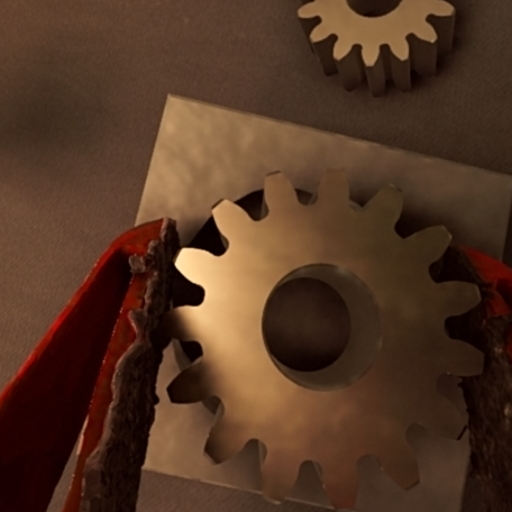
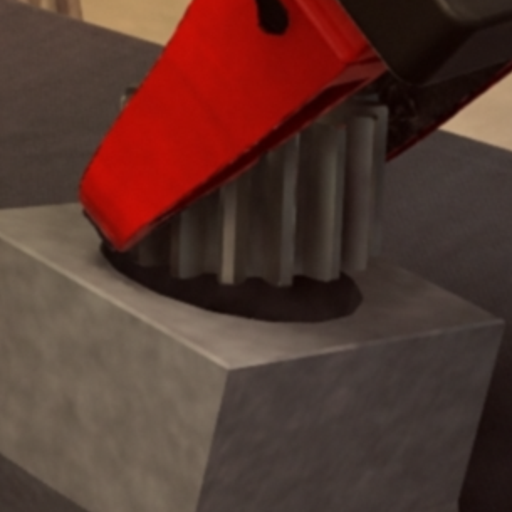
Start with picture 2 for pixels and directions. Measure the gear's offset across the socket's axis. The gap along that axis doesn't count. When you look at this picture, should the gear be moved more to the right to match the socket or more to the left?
left
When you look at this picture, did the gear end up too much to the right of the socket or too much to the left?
right
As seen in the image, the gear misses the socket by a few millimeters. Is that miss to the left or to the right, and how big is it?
To the right, 1.9 mm
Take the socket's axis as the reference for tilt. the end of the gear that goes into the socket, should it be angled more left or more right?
left
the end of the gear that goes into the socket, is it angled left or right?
right
